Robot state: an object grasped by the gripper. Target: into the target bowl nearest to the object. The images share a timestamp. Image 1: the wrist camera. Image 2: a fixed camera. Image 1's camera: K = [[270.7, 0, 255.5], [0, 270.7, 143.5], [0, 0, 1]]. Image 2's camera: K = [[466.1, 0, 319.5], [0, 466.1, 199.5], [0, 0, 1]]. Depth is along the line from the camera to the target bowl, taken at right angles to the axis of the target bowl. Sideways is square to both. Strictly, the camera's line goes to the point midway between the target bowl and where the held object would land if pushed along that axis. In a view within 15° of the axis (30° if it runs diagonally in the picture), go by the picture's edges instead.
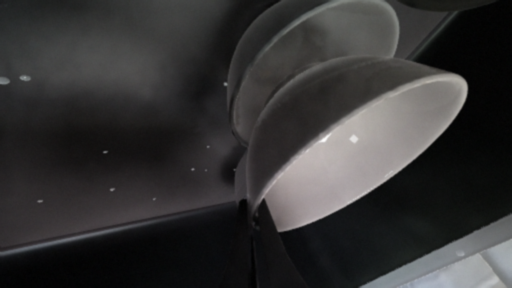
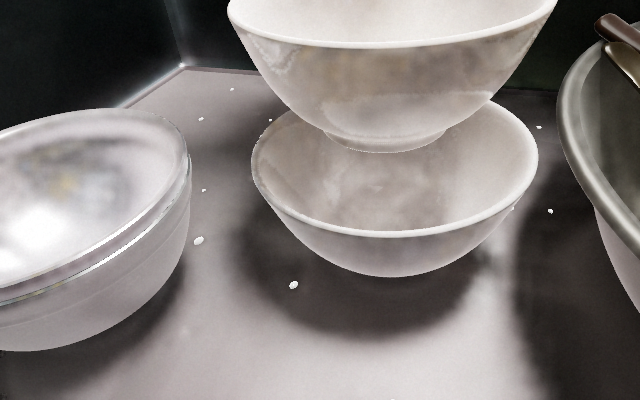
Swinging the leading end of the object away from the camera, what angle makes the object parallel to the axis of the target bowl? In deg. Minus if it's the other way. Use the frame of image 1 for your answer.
-1
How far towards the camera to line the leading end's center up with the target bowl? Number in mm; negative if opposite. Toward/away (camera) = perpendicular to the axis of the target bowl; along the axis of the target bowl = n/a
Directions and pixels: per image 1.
-8
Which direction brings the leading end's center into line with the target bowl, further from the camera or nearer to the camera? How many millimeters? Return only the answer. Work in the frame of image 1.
Further, 8 mm
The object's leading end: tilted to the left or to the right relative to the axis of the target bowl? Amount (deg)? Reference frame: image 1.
Left, 1 degree
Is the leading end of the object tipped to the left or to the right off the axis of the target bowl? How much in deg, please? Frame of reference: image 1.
Left, 1 degree
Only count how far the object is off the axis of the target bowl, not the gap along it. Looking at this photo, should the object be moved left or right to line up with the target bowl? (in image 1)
It should be moved right.
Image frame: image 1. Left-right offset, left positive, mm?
10 mm
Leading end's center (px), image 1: [301, 100]
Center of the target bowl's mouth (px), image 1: [316, 92]
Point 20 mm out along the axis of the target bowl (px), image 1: [334, 115]
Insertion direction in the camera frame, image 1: [-0.43, -0.76, 0.49]
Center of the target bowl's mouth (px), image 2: [387, 141]
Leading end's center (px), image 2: [383, 121]
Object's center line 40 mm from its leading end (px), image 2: [384, 26]
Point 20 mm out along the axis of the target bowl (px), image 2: [387, 96]
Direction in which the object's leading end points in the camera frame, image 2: [0.07, 0.79, 0.61]
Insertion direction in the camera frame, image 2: [0.10, 0.79, 0.61]
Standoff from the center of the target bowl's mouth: 3 mm
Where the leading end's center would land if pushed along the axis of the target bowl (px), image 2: [383, 126]
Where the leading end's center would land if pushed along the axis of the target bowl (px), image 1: [298, 97]
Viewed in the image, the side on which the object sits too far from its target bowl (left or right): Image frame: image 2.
Left
